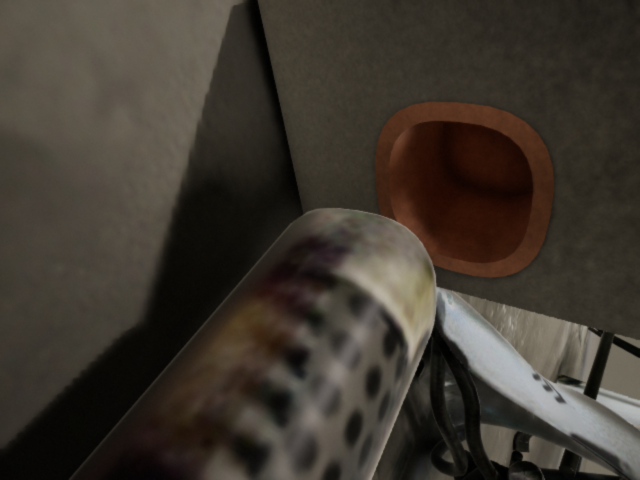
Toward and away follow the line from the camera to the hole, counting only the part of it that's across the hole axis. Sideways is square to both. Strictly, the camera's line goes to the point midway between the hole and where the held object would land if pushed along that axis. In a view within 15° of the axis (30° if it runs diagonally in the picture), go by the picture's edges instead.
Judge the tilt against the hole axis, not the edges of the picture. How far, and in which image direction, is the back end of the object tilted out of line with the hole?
6° to the right

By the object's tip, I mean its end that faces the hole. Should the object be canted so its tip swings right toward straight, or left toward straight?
Right

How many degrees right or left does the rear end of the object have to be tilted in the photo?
6° left.

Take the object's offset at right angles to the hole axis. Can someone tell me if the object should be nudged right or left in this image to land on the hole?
It should be nudged right.

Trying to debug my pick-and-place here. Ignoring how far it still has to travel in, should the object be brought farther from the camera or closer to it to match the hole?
Closer

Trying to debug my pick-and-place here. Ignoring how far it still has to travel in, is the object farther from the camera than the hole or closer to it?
Farther

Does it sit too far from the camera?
Yes.
